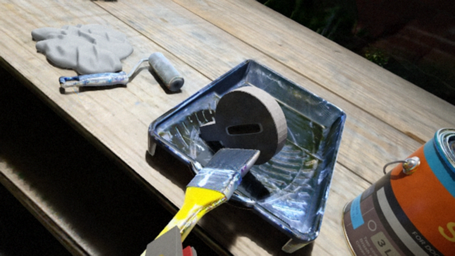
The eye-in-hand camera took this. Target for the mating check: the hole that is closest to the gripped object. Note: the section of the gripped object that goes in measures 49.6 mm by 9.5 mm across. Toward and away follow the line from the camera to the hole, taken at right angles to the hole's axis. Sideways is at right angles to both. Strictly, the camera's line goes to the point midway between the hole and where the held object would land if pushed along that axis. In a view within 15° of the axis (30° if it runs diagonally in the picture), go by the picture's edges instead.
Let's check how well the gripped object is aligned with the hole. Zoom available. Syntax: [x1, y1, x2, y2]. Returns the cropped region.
[100, 26, 330, 256]
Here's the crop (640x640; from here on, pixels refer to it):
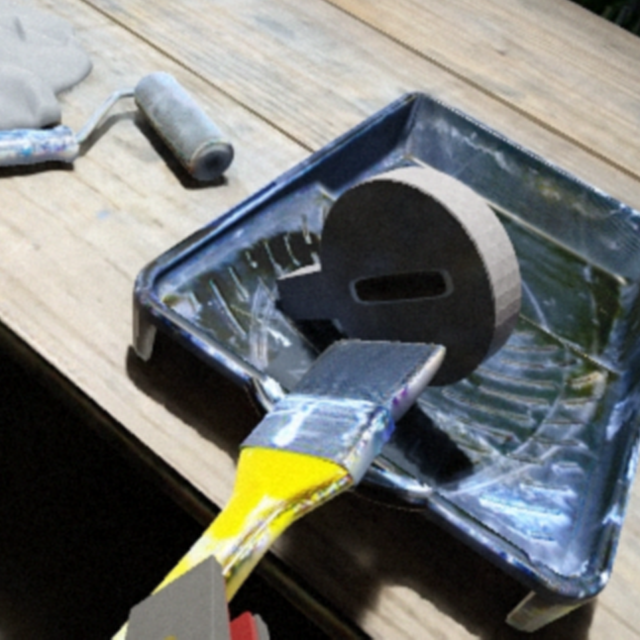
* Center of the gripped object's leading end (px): (389, 345)
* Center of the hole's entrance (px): (397, 287)
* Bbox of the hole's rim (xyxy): [355, 270, 445, 302]
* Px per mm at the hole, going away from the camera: 1.7
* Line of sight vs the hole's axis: 45°
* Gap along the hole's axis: 27 mm
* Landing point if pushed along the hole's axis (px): (430, 319)
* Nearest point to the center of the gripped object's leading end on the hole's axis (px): (355, 310)
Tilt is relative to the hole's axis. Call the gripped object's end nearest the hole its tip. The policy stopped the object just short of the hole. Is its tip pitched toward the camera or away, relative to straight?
Its tip is pitched away from the camera.
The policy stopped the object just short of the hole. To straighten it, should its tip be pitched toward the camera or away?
Its tip should be pitched toward the camera.
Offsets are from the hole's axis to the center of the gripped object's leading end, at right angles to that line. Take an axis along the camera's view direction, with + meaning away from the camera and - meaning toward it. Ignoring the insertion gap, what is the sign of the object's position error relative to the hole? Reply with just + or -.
-
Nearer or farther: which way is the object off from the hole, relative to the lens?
Nearer
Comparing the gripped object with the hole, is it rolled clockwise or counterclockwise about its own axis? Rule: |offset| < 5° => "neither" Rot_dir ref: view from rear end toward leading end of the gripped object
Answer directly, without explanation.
Clockwise
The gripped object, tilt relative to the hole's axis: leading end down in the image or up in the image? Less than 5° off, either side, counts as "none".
Up
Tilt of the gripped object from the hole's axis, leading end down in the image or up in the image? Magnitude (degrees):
Up, 13°
